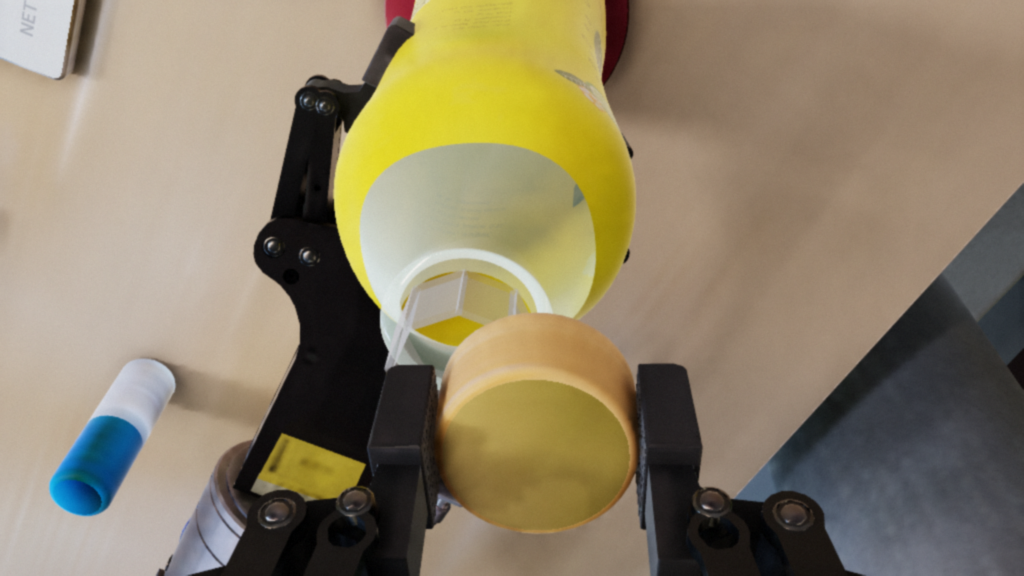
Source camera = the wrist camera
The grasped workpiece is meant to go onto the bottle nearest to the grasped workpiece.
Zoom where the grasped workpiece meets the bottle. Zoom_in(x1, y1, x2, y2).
zoom_in(290, 96, 770, 576)
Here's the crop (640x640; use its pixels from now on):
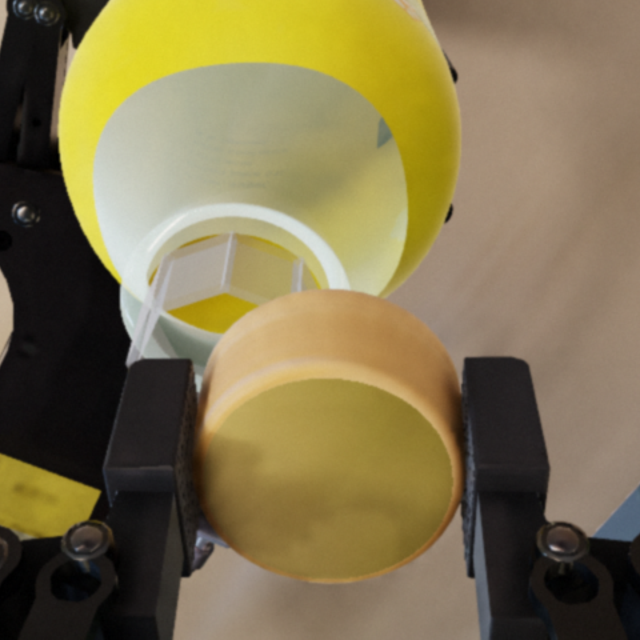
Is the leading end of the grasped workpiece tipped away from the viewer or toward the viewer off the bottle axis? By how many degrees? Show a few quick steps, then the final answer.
Leading end at [330, 399]
10 mm back along its center line: [328, 449]
If it were straight, that would be at [328, 454]
The difference has a component of 5.5 px toward the viewer
At about 6.65 px/mm, that's 5.5 / 6.65 = 0.8 mm
Its rear end leans asin(0.8 / 10) = 5° that way, so its leading end points away from the viewer
=> away, 5 degrees
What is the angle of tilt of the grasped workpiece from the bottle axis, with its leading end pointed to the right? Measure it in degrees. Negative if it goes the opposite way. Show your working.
Leading end at [330, 399]
10 mm back along its center line: [328, 449]
If it were straight, that would be at [328, 454]
The difference has a component of 0.9 px to the left
At about 8.71 px/mm, that's 0.9 / 8.71 = 0.1 mm
Its rear end leans asin(0.1 / 10) = 1° that way, so its leading end points to the right
=> 1
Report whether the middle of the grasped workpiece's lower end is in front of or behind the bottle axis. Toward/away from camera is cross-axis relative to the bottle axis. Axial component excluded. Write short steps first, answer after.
Leading end at [330, 399], bottle at [227, 367]
Gap along the axis ≈ 8.3 mm
Pushed straight on, it lands at [331, 358]
Its miss has a component of 17.6 px toward the viewer
Scale that way ≈ 6.24 px/mm
Offset = 17.6 / 6.24 = 2.8 mm
=> in front
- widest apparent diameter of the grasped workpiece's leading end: 259 px
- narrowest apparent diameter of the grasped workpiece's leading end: 215 px
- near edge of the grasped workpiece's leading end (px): [342, 287]
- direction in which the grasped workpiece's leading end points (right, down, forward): [0.04, -0.46, 0.89]
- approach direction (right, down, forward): [0.04, -0.53, 0.85]
